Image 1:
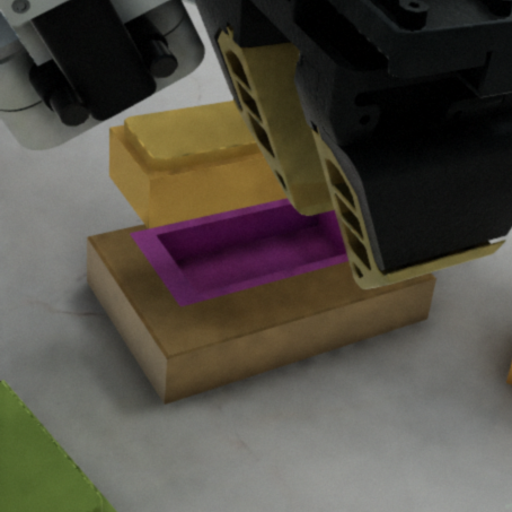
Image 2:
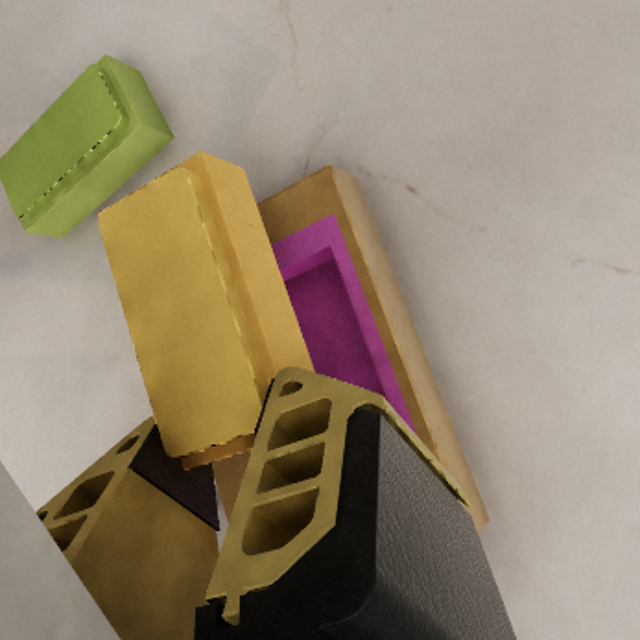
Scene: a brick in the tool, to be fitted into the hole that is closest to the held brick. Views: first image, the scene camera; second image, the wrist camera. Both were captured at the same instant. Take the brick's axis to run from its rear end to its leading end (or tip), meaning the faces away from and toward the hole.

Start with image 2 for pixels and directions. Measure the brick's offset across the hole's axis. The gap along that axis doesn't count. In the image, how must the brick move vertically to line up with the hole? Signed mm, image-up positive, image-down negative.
-18.3 mm
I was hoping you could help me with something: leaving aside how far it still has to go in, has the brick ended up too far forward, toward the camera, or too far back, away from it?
back
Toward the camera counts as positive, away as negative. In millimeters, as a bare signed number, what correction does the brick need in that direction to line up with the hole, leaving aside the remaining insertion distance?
6.9
